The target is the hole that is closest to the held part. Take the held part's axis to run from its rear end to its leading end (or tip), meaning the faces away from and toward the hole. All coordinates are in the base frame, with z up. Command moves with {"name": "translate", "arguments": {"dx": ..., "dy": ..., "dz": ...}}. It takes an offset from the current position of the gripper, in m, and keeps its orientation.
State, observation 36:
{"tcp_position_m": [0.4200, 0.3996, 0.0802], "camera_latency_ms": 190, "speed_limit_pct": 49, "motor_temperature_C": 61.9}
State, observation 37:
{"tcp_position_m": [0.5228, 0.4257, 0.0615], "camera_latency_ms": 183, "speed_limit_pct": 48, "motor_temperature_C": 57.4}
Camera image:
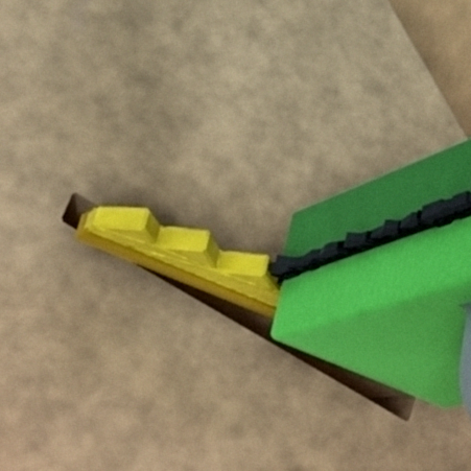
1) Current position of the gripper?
[0.5228, 0.4257, 0.0615]
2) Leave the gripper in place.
{"name": "translate", "arguments": {"dx": 0.0000, "dy": 0.0000, "dz": 0.0000}}
